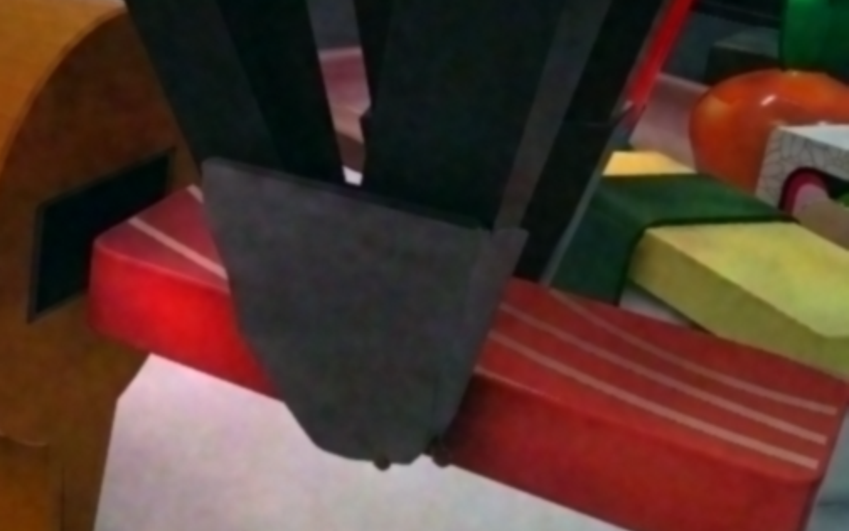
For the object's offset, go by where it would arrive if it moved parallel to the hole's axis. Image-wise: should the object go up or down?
Up

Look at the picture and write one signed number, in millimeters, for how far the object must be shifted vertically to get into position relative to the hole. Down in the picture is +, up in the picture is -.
-1.3 mm

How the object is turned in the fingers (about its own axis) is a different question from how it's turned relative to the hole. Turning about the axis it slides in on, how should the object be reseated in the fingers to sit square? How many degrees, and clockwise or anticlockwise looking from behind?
2 degrees clockwise

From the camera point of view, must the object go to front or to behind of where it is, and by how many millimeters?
To front, 3.2 mm

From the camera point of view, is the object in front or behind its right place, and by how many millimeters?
Behind, 3.2 mm

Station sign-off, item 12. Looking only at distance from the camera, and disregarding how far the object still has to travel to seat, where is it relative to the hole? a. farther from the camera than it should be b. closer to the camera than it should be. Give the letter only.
a

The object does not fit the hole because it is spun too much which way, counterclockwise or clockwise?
counterclockwise
